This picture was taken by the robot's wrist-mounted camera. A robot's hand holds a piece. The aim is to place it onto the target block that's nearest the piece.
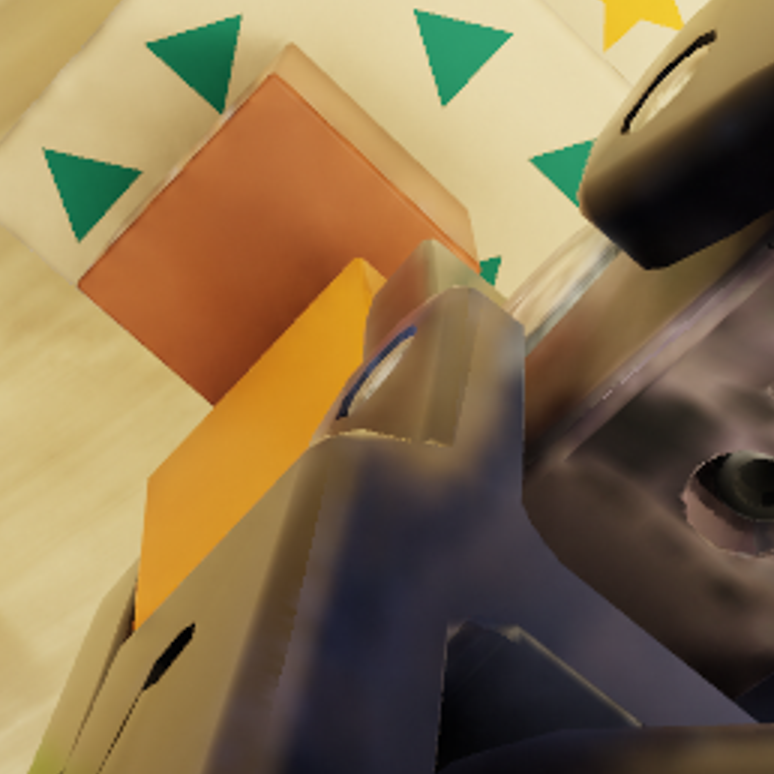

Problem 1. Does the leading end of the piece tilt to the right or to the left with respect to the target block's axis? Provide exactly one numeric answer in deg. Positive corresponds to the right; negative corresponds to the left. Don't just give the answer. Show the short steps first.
Leading end at (366, 462)
10 mm back along its center line: (377, 516)
If it were straight, that would be at (364, 508)
The difference has a component of 13.5 px to the right
At about 13.13 px/mm, that's 13.5 / 13.13 = 1.0 mm
Its rear end leans asin(1.0 / 10) = 6° that way, so its leading end points to the left
Final answer: -6
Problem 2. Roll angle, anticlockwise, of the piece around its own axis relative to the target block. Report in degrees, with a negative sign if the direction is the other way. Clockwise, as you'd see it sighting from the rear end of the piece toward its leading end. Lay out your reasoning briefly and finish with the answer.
Across its leading end, its midline runs from (263, 568) to (473, 353)
Matched to the target block, that would run from (261, 567) to (474, 354)
So it's rolled about 1° anticlockwise
Final answer: 1
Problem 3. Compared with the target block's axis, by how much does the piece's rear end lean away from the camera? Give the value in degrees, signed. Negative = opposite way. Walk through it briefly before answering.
Leading end at (366, 462)
10 mm back along its center line: (377, 516)
If it were straight, that would be at (364, 508)
The difference has a component of 6.3 px further from the camera
At about 12.2 px/mm, that's 6.3 / 12.2 = 0.5 mm
Its rear end leans asin(0.5 / 10) = 3° that way, so its leading end points nearer to the camera
Final answer: 3
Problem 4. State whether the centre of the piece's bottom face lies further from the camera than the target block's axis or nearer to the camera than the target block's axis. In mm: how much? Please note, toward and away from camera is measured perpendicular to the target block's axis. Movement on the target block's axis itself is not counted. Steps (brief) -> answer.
Leading end at (366, 462), target block at (279, 278)
Gap along the axis ≈ 12.3 mm
Pushed straight on, it lands at (368, 414)
Its miss has a component of 122.4 px further from the camera
Scale that way ≈ 10.93 px/mm
Offset = 122.4 / 10.93 = 11.2 mm
Final answer: 11.2 mm further
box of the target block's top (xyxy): [70, 68, 486, 472]
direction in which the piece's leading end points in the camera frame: [-0.13, -0.38, 0.92]
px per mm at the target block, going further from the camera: 11.2
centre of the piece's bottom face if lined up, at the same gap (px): (269, 316)
